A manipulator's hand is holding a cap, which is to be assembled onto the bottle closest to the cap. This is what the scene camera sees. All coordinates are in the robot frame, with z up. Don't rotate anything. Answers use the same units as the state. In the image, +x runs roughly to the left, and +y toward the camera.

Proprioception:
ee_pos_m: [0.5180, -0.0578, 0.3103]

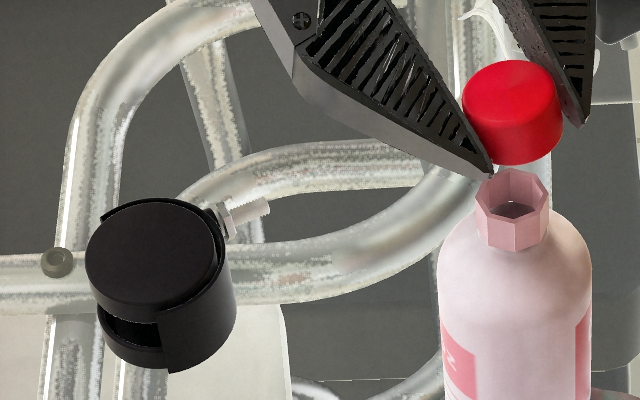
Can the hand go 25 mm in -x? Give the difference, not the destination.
[-0.0250, 0.0000, 0.0000]
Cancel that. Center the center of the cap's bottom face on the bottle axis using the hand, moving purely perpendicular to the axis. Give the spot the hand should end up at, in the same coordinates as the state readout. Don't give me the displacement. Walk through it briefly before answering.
Now at [0.5180, -0.0578, 0.3103]
Move by [0.0017, -0.0018, 0.0000]
x: 0.5180 + 0.0017 = 0.5197
y: -0.0578 - 0.0018 = -0.0596
z: 0.3103 + 0.0000 = 0.3103
=> [0.5197, -0.0596, 0.3103]
